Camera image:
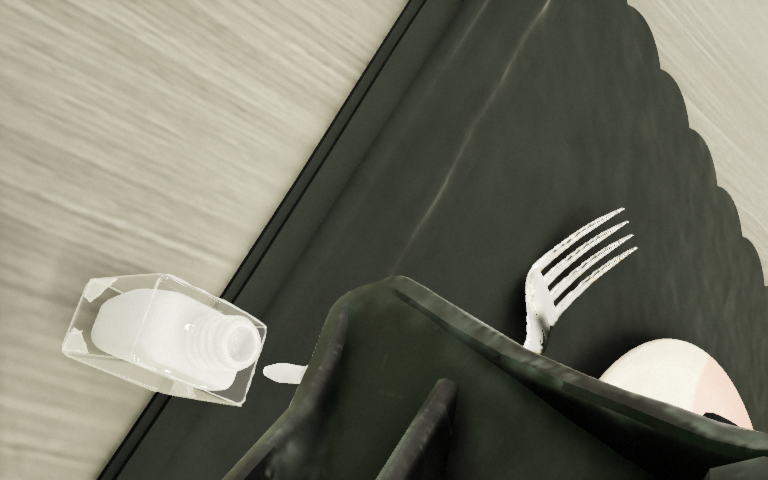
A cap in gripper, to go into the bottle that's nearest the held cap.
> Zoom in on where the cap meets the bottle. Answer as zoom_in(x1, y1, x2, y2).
zoom_in(140, 260, 350, 470)
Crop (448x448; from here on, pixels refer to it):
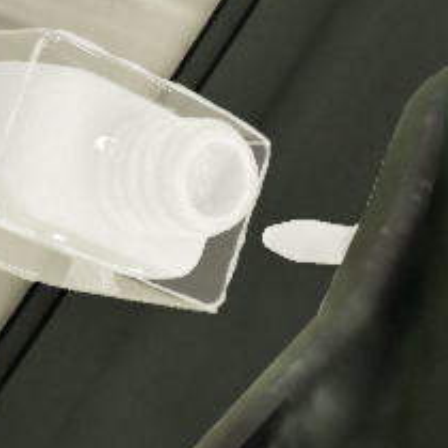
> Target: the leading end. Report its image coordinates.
[273, 236]
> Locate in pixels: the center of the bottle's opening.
[218, 179]
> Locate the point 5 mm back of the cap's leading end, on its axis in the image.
[308, 241]
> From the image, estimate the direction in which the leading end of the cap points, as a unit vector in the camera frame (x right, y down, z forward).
[-0.71, 0.02, 0.70]
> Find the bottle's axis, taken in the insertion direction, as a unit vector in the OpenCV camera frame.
[-0.73, 0.04, 0.69]
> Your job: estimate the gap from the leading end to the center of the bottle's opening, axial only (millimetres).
14.8 mm
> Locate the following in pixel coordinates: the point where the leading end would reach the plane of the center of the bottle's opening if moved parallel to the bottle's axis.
[173, 228]
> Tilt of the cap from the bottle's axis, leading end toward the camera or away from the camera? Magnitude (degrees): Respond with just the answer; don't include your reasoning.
away, 1°
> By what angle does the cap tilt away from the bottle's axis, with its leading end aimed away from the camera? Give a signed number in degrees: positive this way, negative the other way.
1
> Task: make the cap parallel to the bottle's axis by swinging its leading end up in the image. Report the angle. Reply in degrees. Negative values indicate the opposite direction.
-1
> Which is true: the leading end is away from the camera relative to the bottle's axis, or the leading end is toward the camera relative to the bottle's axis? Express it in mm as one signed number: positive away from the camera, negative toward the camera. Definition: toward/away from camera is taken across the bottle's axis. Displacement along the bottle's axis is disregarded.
-4.8
